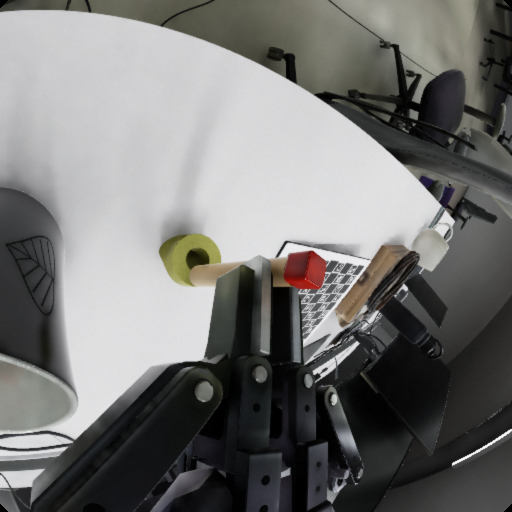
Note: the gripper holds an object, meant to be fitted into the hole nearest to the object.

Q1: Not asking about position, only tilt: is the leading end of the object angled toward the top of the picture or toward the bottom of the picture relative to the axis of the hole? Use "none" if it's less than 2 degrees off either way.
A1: none
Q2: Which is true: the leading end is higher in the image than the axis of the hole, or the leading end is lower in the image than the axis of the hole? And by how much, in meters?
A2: Lower, 0.0100 m
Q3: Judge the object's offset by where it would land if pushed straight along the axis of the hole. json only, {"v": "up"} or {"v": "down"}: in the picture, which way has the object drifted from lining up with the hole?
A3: {"v": "down"}
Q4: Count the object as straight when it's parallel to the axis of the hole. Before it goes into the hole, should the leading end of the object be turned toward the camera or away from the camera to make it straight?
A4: away
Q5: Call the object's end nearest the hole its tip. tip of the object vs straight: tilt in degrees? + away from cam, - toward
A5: -5°
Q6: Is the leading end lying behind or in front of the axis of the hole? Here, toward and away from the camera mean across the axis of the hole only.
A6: In front
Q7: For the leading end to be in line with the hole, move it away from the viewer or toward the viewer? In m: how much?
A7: Away, 0.0044 m
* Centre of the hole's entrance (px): (198, 259)
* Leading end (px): (199, 276)
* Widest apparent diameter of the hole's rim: 26 px
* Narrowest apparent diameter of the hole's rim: 23 px
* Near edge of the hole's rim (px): (186, 261)
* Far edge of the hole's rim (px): (209, 258)
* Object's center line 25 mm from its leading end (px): (221, 275)
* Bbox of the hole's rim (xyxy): [186, 247, 209, 272]
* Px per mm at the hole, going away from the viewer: 1.4
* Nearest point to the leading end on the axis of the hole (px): (203, 258)
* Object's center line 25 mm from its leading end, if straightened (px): (217, 274)
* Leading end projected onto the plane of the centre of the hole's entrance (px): (194, 276)
